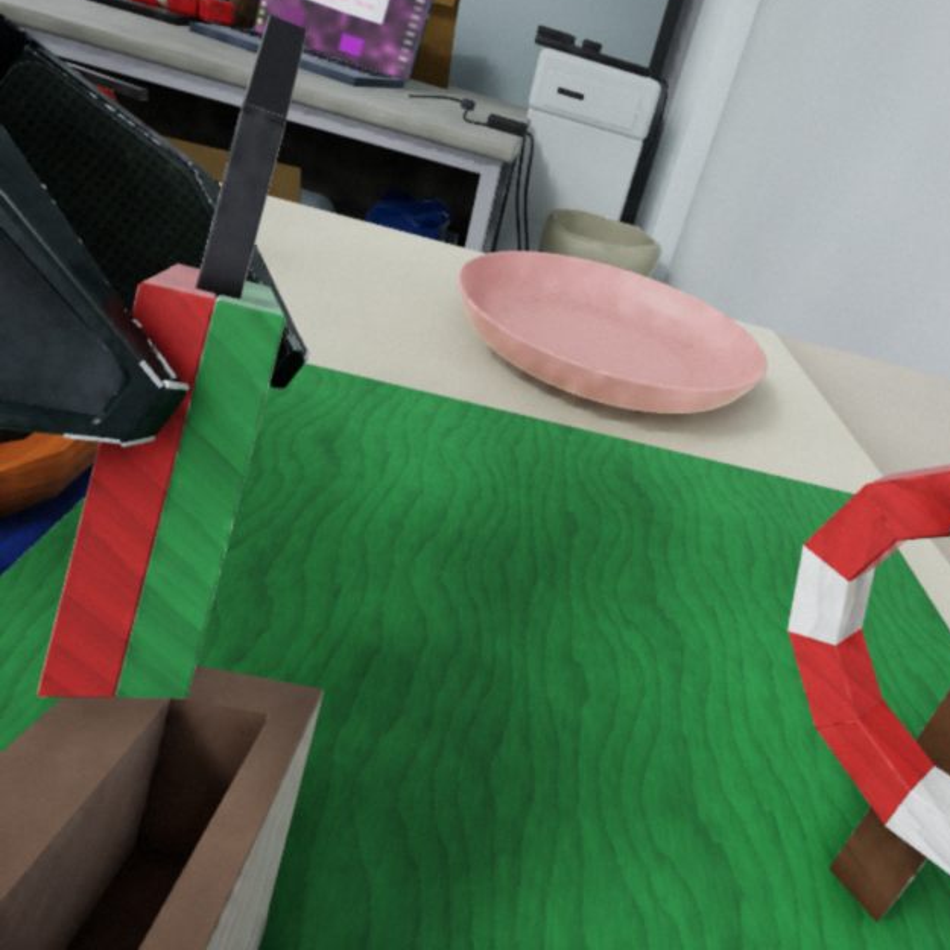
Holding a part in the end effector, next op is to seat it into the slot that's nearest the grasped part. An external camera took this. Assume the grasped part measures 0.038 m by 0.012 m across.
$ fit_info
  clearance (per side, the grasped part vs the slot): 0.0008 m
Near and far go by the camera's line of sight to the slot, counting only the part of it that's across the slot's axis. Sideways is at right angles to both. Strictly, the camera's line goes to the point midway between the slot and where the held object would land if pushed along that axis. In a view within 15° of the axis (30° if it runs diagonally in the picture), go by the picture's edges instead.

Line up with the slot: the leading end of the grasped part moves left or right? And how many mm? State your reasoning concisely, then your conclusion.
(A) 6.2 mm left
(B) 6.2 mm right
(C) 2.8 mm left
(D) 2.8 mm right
Leading end at (140, 603), slot at (154, 802)
Gap along the axis ≈ 20.8 mm
Pushed straight in, it lands at (100, 771)
Its miss has a component of 62.0 px left
Scale that way ≈ 9.99 px/mm
Offset = 62.0 / 9.99 = 6.2 mm
=> B
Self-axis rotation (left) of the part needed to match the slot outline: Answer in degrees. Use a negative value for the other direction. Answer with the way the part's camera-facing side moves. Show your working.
Across its leading end, its midline runs from (78, 599) to (198, 607)
Matched to the slot, that would run from (85, 592) to (193, 615)
So it's rolled about 19° right
=> +19
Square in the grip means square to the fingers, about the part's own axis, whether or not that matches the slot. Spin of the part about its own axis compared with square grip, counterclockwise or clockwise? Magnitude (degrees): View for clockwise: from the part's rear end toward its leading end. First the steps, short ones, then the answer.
Across its leading end, its midline runs from (78, 599) to (198, 607)
Square in the fingers, that would run from (85, 592) to (193, 615)
So it's rolled about 19° counterclockwise
=> Counterclockwise, 19 degrees
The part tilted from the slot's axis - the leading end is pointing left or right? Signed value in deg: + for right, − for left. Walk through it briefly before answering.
Leading end at (140, 603)
50 mm back along its center line: (248, 181)
If it were straight, that would be at (241, 179)
The difference has a component of 6.4 px right
At about 10.11 px/mm, that's 6.4 / 10.11 = 0.6 mm
Its rear end leans asin(0.6 / 50) = 1° that way, so its leading end points left
=> -1
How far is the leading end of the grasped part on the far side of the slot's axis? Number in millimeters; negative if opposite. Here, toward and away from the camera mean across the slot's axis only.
+5.5
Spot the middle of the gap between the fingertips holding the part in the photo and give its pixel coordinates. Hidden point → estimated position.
(240, 397)
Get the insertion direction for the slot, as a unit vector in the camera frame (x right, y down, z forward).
[-0.26, 0.96, 0.06]
